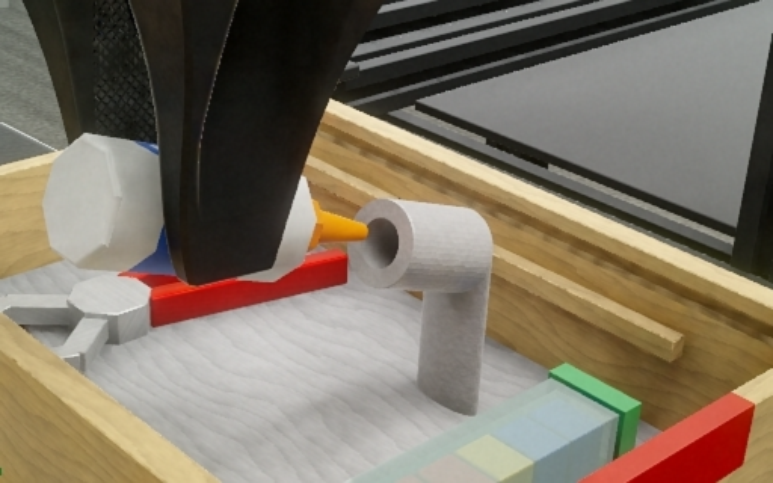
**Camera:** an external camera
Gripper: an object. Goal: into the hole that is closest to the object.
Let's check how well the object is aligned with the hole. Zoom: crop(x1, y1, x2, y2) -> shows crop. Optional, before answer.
crop(260, 120, 440, 300)
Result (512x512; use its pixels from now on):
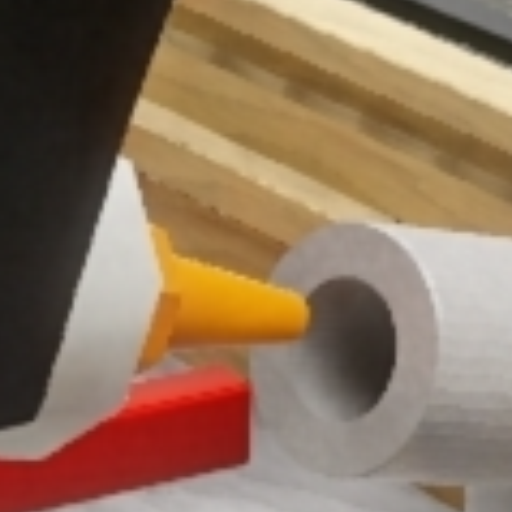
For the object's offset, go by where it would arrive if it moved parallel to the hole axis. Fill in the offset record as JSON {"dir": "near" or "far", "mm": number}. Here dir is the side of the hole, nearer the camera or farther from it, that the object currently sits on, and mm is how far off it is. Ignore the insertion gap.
{"dir": "far", "mm": 3}
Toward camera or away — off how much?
3 mm away from the camera.
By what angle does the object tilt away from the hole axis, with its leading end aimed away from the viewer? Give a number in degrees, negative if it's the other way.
-1.0
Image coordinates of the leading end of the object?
[292, 318]
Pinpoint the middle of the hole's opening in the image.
[342, 349]
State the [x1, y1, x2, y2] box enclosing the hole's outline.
[288, 276, 397, 423]
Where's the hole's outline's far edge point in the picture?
[288, 344]
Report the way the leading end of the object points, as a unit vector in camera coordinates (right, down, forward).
[0.68, 0.07, 0.73]
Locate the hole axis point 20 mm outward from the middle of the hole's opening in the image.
[168, 335]
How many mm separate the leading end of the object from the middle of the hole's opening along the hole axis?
3 mm
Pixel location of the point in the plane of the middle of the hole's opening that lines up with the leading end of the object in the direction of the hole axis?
[321, 320]
